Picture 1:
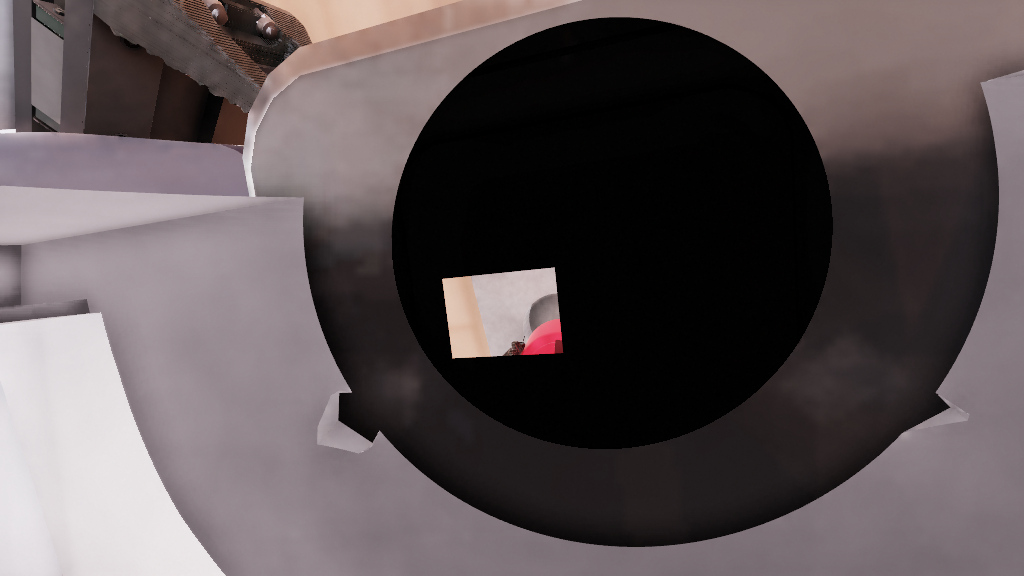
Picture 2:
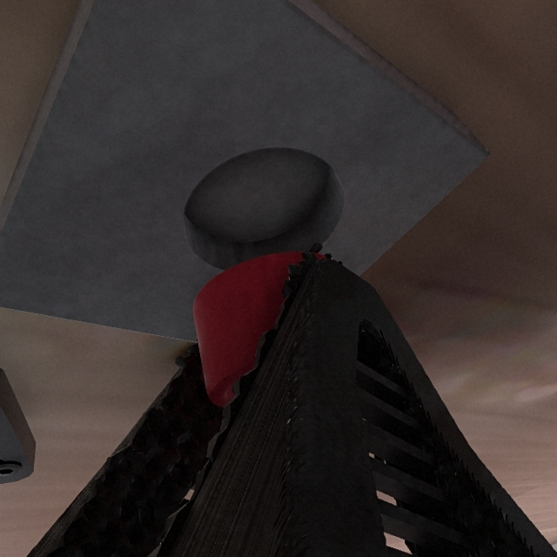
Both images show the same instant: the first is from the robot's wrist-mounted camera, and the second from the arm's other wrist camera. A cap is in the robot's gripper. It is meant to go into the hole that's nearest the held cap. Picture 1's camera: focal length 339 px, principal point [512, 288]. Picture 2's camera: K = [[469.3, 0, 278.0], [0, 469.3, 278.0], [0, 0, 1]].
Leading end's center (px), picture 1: [564, 356]
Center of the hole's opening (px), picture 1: [562, 332]
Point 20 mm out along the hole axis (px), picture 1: [554, 352]
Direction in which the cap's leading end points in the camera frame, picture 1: [0.20, -0.18, 0.96]
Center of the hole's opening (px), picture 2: [265, 218]
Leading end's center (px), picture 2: [270, 295]
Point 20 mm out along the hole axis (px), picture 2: [287, 283]
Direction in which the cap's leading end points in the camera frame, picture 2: [-0.24, -0.84, 0.48]
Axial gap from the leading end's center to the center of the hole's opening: 20 mm
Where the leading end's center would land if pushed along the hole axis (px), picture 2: [250, 227]
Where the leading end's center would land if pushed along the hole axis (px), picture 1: [571, 334]

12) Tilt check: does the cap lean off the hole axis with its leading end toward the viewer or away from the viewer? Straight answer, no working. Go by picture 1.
Away

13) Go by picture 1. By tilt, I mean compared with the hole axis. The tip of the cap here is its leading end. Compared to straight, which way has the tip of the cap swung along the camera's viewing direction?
Away from the camera

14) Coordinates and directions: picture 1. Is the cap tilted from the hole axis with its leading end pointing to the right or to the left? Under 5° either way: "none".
none
